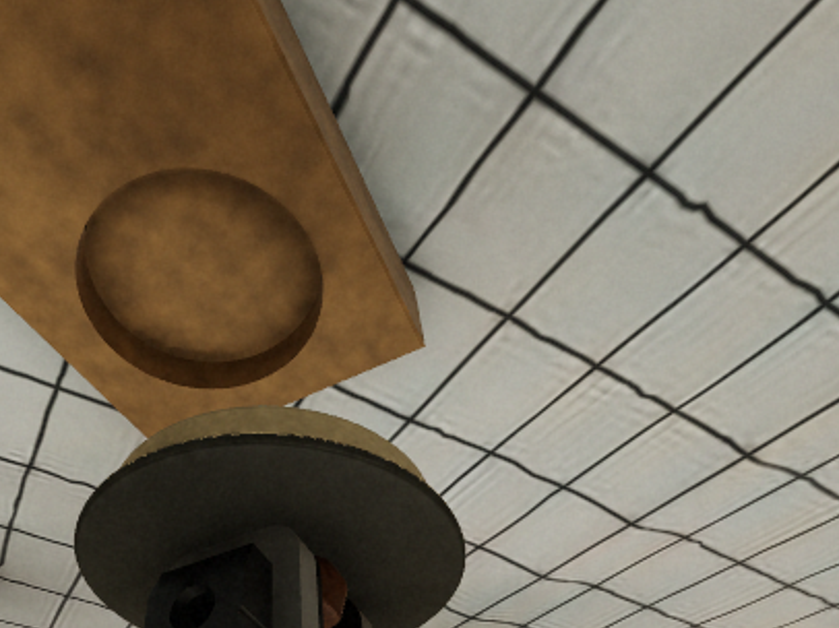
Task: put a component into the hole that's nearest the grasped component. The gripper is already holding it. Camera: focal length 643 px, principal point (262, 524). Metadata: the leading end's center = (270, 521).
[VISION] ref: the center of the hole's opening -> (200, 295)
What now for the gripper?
Shift the component 18.3 mm left and 11.6 mm farther from the camera. Then slide it straight in.
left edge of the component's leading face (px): (110, 504)
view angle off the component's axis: 52.2 deg
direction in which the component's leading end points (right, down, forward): [0.05, -0.79, 0.61]
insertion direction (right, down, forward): [0.03, -0.80, 0.59]
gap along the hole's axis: 77.3 mm
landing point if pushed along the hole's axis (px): (278, 262)
